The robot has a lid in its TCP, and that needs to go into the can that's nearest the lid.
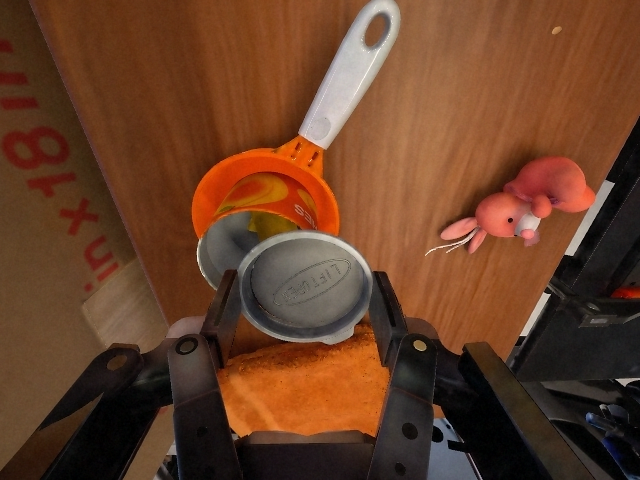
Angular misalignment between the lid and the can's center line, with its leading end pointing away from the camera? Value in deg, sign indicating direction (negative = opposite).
3.7
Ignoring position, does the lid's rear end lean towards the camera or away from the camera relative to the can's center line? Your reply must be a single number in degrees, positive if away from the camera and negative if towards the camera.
-3.7
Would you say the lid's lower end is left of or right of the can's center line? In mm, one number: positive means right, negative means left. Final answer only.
25
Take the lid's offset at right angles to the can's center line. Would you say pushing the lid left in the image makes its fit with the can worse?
No
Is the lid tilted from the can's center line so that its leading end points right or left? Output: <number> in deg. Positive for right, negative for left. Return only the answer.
0.3
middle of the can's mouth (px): (259, 263)
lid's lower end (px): (305, 281)
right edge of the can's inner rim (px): (317, 270)
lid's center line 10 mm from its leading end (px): (305, 294)
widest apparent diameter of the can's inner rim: 119 px
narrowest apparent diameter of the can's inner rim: 94 px
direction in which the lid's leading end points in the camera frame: [-0.04, -0.47, 0.88]
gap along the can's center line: 11 mm
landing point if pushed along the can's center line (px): (305, 267)
